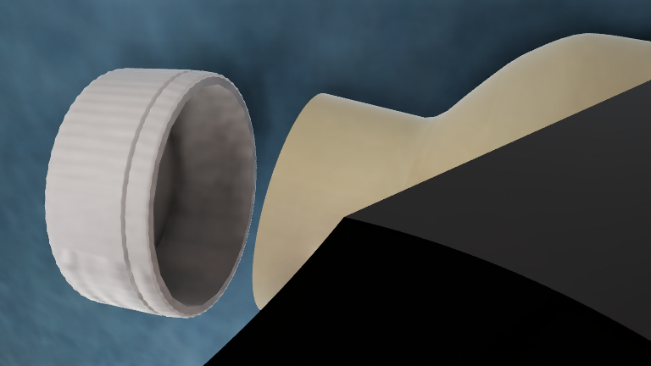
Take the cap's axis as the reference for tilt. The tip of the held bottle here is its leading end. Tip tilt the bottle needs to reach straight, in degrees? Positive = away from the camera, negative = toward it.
+4°
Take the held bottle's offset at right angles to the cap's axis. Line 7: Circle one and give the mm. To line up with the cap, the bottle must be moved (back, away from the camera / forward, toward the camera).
Back, away from the camera, 3.4 mm
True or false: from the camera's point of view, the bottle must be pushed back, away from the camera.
True
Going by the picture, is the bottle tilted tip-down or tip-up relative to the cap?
tip-up
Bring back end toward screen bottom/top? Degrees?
Toward screen top, 9°
